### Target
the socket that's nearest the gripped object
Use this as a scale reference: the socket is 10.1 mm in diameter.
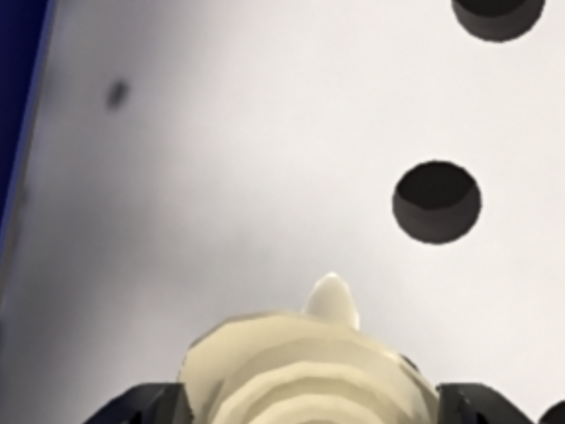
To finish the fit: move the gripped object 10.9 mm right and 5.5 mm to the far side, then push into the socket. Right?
Yes. It's already straight, so go ahead.
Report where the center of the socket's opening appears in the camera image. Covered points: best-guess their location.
x=437, y=202
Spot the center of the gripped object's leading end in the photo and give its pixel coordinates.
x=332, y=271
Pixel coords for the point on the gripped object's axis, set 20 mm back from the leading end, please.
x=326, y=362
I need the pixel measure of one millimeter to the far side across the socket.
8.3
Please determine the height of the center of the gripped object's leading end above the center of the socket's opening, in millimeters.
32.0
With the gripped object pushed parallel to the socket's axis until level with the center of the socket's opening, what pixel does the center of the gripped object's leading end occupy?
x=338, y=159
